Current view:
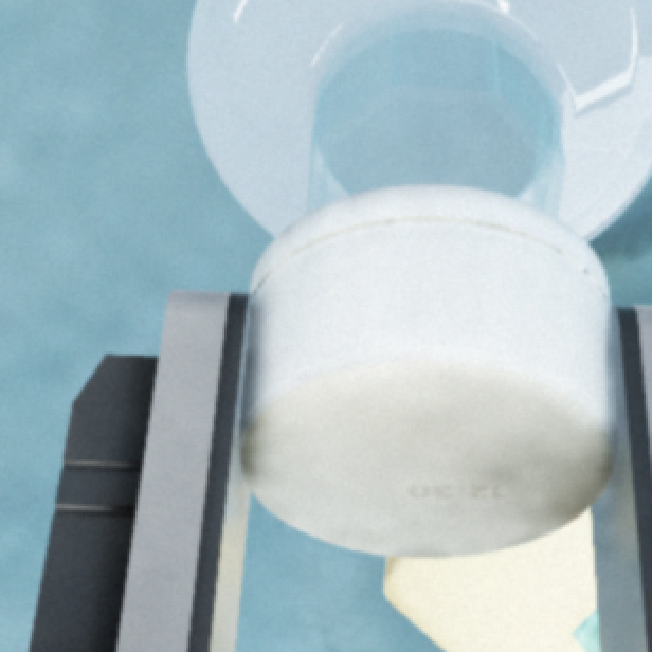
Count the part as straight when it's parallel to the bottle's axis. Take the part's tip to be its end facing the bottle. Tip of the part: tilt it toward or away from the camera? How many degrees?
Away, 20.8°

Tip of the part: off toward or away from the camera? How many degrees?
Toward, 20.8°

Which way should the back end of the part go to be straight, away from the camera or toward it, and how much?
Toward the camera, 20.8 degrees.

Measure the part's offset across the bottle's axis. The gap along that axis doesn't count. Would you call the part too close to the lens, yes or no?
Yes

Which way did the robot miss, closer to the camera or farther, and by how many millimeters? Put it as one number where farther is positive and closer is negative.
-1 mm

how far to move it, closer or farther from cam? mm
farther, 1 mm
